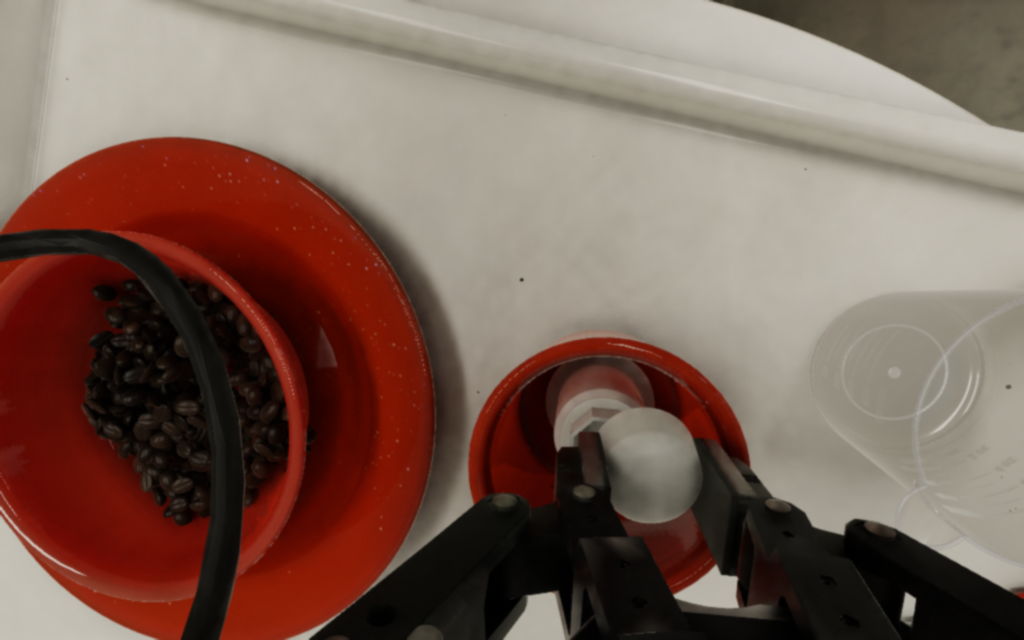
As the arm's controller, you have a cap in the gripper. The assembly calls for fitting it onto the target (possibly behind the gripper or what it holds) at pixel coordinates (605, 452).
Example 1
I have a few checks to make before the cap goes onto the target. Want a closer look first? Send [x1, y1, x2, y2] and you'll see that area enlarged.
[520, 280, 780, 540]
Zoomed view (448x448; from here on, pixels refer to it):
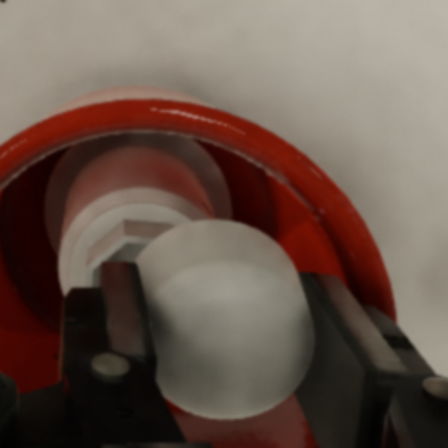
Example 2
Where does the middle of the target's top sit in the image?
[146, 297]
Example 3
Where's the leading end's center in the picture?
[211, 300]
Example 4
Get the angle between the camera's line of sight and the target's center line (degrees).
20.2
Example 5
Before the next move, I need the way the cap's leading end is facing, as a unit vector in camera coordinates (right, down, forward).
[0.09, -0.25, 0.96]
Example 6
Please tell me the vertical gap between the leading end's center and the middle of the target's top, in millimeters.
14.4
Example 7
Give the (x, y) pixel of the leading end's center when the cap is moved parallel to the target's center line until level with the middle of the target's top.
[203, 274]
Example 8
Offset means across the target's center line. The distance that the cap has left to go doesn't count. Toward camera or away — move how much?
2.8 mm away from the camera.
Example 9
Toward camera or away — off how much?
2.8 mm toward the camera.
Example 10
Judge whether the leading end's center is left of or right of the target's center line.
Right
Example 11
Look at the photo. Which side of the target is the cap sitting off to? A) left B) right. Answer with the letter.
B
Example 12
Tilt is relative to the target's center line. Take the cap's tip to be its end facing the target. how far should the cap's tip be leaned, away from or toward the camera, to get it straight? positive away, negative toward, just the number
+9.1°
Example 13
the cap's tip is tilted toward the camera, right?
yes
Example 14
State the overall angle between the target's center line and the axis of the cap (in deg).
9.2
